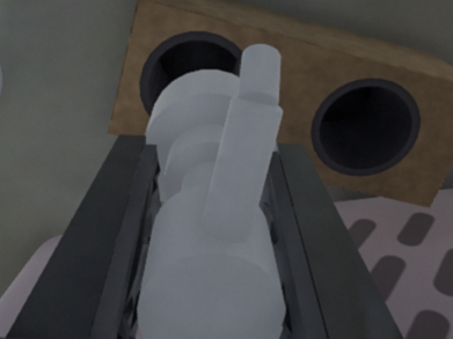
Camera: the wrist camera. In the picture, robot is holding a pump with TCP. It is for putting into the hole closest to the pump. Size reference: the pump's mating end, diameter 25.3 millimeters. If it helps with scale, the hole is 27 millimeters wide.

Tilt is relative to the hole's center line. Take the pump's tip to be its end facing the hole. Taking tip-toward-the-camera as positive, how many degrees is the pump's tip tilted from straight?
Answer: -6 degrees

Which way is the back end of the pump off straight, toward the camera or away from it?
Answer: Toward the camera, by 6°.

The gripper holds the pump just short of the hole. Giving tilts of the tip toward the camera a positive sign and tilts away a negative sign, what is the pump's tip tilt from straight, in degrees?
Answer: -6°

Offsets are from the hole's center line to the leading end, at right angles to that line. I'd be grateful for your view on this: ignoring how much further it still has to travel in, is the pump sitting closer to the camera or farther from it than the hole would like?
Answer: closer

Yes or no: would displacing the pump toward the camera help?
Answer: No

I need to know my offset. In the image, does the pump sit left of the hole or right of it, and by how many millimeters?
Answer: Right of it, 2.9 mm

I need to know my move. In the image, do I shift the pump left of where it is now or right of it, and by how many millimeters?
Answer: Left of it, 2.9 mm
